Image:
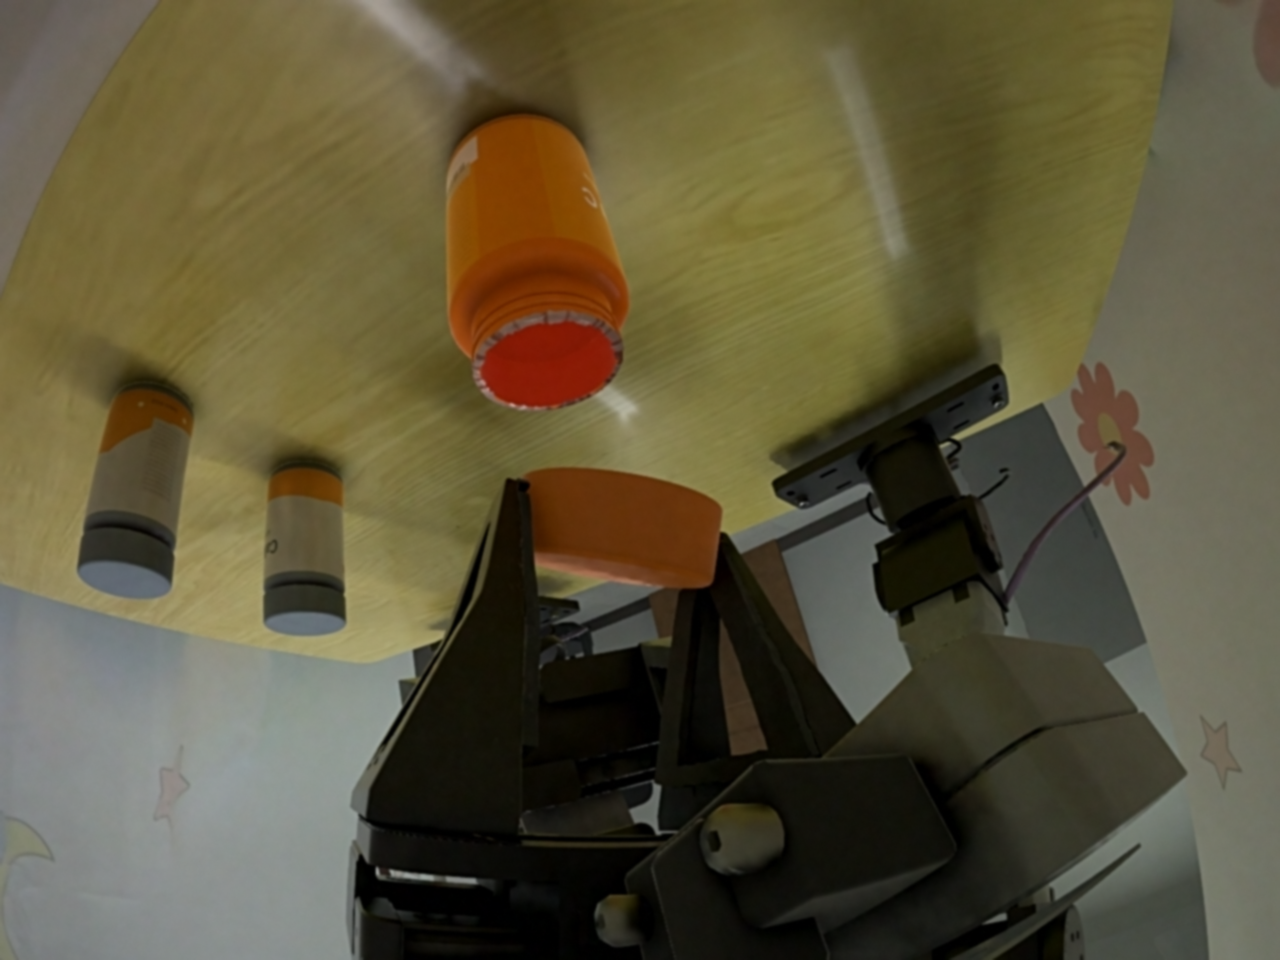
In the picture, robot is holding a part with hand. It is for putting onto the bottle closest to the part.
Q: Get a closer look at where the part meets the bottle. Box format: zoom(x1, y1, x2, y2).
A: zoom(330, 200, 770, 640)
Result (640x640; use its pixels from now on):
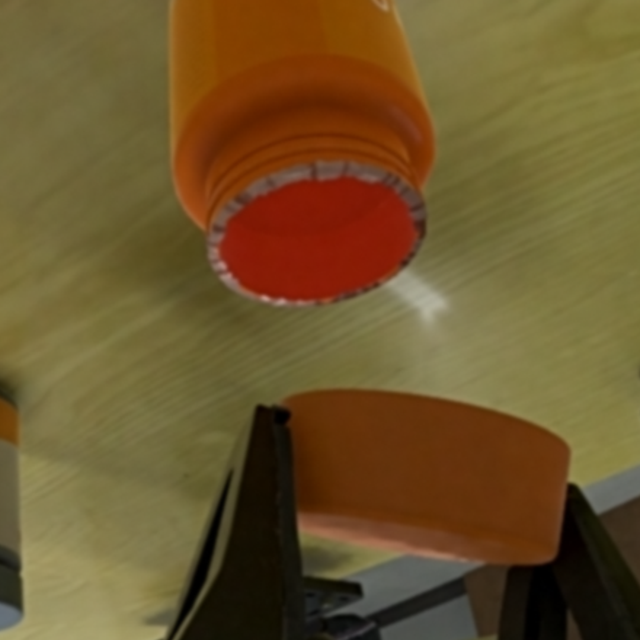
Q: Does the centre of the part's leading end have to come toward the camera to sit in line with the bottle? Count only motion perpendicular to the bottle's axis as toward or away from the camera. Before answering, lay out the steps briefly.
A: Leading end at (423, 433), bottle at (320, 243)
Gap along the axis ≈ 36.3 mm
Pushed straight on, it lands at (384, 265)
Its miss has a component of 34.5 px away from the camera
Scale that way ≈ 3.27 px/mm
Offset = 34.5 / 3.27 = 10.6 mm
=> yes
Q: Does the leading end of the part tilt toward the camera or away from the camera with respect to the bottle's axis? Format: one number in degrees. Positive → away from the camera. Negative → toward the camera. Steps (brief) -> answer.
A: If it were straight, the part would be seen about 65° from end-on
It's seen about 77° from end-on
Its tail end leans 77 - 65 = 12° away from the camera, so its leading end points toward the camera
=> -12
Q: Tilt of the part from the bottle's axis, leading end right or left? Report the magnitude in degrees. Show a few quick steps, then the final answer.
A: Leading end at (423, 433)
10 mm back along its center line: (414, 491)
If it were straight, that would be at (436, 487)
The difference has a component of 21.9 px left
At about 6.02 px/mm, that's 21.9 / 6.02 = 3.6 mm
Its tail end leans asin(3.6 / 10) = 21° that way, so its leading end points right
=> right, 21°
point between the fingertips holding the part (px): (416, 469)
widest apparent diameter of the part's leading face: 296 px
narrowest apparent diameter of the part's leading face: 68 px
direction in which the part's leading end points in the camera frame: [0.15, -0.96, 0.26]
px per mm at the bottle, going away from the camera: 3.5
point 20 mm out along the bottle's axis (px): (336, 335)
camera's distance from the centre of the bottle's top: 15.6 cm
